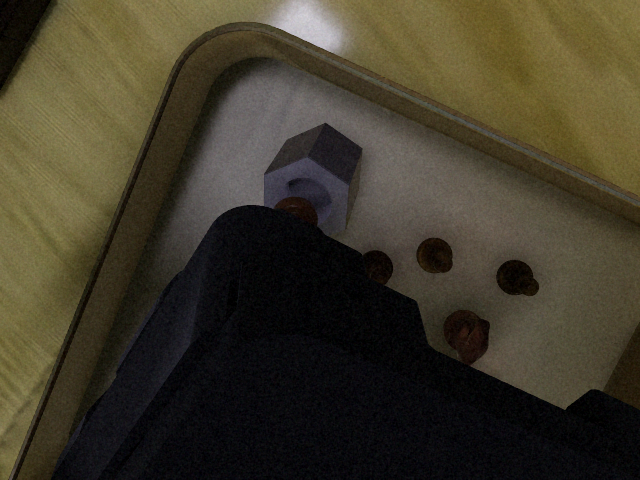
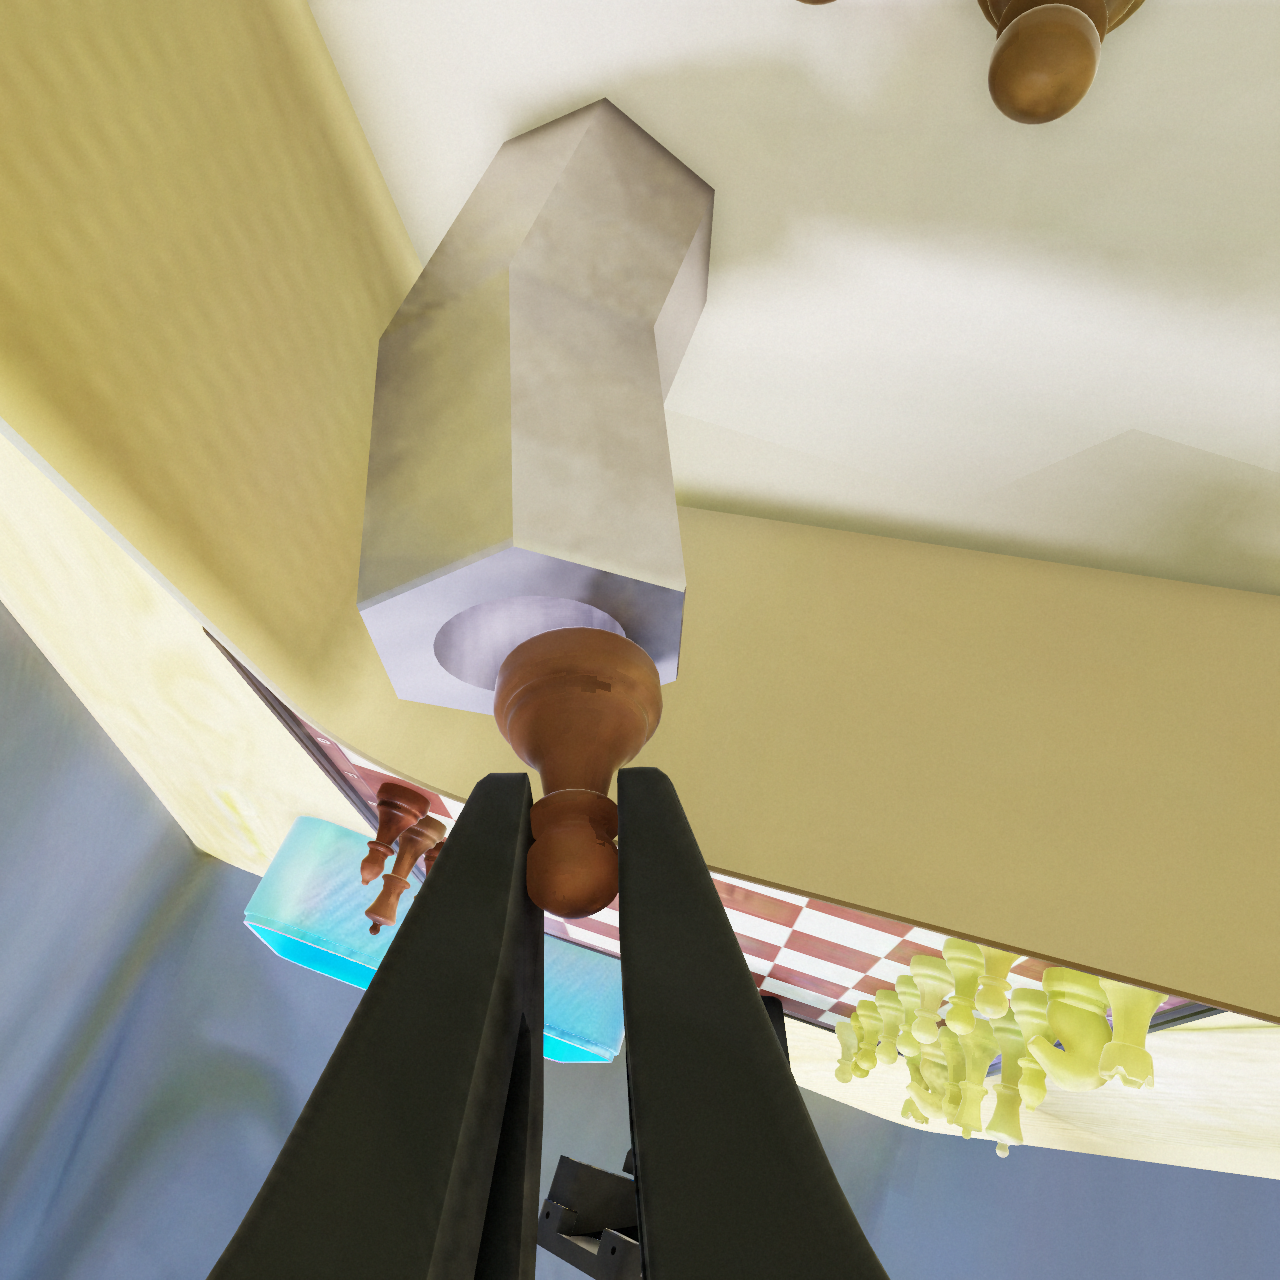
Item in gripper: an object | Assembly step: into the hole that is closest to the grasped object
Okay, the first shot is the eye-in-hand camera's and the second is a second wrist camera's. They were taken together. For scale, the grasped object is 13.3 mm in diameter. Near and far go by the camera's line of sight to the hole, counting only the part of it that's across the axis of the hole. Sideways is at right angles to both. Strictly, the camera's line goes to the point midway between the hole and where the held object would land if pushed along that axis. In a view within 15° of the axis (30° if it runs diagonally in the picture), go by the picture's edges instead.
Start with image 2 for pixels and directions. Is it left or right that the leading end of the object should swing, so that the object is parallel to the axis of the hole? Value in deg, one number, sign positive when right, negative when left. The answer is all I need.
-3
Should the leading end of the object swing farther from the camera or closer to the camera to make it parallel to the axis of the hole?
closer
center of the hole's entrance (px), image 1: (305, 202)
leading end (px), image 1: (294, 215)
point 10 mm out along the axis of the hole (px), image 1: (297, 218)
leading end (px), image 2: (578, 683)
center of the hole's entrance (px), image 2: (531, 649)
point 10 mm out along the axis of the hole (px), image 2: (534, 762)
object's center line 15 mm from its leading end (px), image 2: (577, 842)
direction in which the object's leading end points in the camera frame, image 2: [-0.04, -0.70, 0.71]
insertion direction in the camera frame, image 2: [-0.08, -0.86, 0.51]
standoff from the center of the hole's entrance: 3 mm
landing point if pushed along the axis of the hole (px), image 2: (576, 650)
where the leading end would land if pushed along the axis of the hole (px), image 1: (296, 210)
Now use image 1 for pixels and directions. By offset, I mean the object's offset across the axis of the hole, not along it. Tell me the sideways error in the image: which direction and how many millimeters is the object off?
Left, 1 mm
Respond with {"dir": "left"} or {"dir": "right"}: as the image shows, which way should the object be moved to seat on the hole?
{"dir": "right"}
